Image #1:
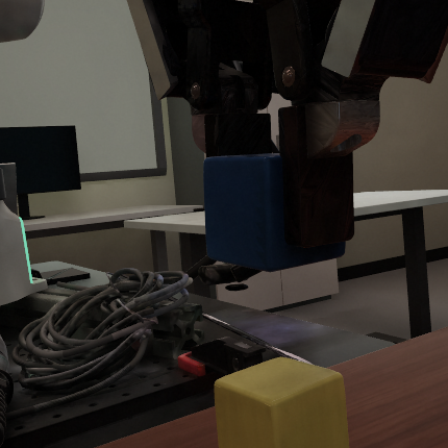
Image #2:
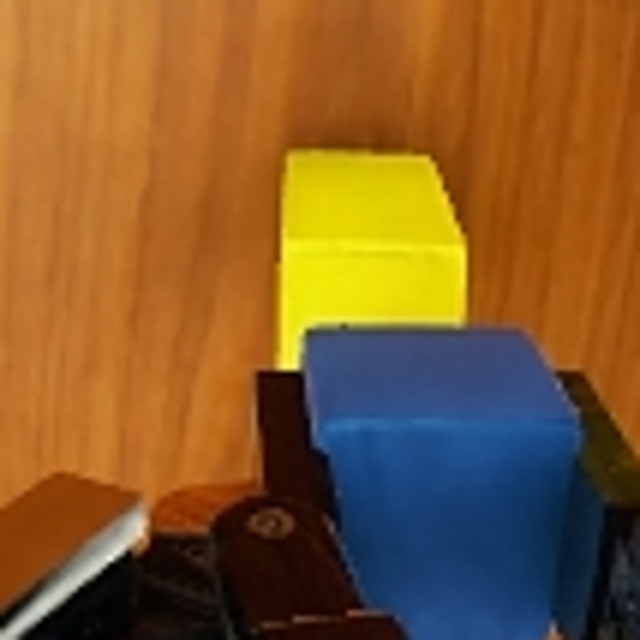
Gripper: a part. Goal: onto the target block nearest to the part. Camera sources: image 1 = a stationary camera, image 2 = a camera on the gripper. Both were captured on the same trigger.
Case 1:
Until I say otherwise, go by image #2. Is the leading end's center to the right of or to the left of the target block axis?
Right
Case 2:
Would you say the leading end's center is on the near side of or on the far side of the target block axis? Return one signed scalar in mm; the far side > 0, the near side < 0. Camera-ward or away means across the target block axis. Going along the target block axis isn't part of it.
-0.1
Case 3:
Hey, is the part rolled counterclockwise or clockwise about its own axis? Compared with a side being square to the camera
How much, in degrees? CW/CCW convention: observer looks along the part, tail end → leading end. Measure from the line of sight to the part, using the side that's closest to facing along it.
20° clockwise
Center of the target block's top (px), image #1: (277, 375)
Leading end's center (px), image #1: (275, 258)
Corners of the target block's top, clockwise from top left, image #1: (210, 378), (280, 354), (346, 371), (273, 401)
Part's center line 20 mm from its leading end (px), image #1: (273, 191)
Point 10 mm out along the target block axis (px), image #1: (274, 342)
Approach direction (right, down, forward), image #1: [0.08, 1.00, 0.04]
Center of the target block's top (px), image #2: (371, 333)
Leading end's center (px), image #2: (405, 428)
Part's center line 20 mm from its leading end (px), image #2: (427, 500)
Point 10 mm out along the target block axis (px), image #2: (374, 357)
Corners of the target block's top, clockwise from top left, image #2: (280, 241), (470, 246), (457, 420), (276, 415)
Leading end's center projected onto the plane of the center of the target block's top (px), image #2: (390, 330)
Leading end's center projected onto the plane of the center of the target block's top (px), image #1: (285, 376)
